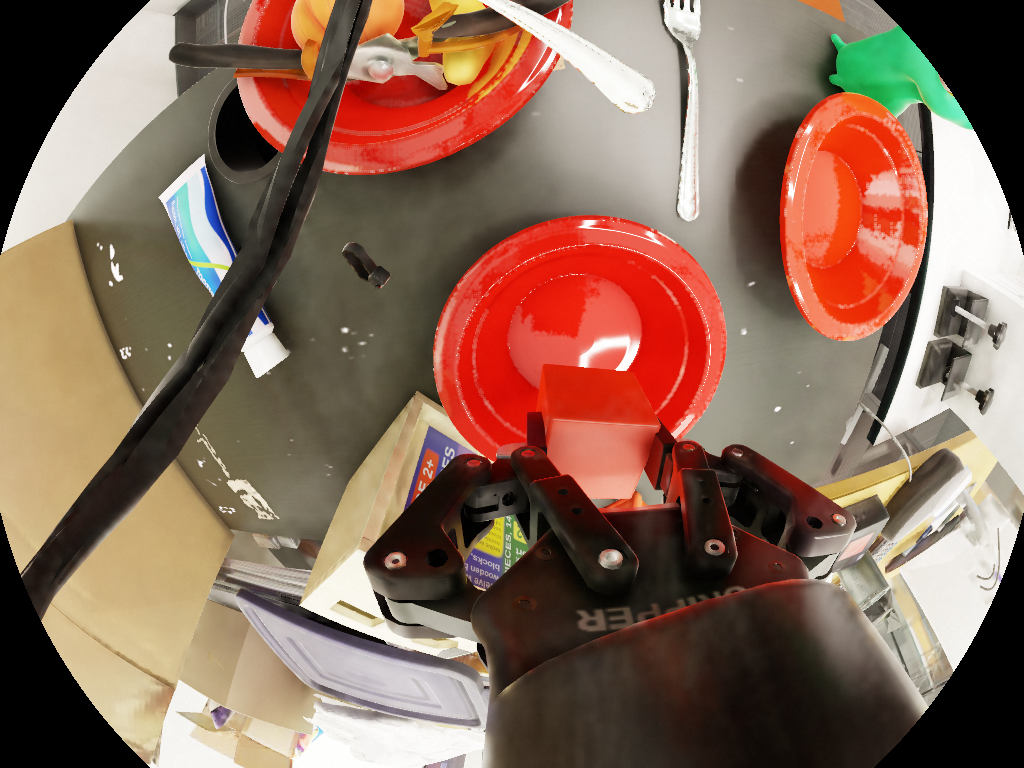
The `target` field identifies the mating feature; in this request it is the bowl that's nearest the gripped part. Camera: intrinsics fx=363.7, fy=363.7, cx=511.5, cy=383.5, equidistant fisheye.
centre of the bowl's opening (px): [588, 377]
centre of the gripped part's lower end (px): [581, 404]
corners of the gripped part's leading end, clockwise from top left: [542, 362], [633, 370], [613, 440], [531, 435]
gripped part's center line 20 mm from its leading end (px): [587, 428]
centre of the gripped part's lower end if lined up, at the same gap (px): [595, 398]
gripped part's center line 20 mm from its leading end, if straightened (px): [587, 429]
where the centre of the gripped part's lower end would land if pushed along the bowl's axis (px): [575, 383]

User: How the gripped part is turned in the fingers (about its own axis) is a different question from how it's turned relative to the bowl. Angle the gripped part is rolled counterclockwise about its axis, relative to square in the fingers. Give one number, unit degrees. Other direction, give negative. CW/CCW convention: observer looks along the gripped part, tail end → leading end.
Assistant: -6.2

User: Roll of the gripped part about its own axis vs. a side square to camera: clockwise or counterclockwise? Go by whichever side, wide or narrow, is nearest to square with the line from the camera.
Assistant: clockwise

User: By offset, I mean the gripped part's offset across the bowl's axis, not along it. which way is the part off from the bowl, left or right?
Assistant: left

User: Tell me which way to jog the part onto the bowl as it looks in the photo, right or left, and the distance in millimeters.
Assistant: Right, 8.1 millimeters
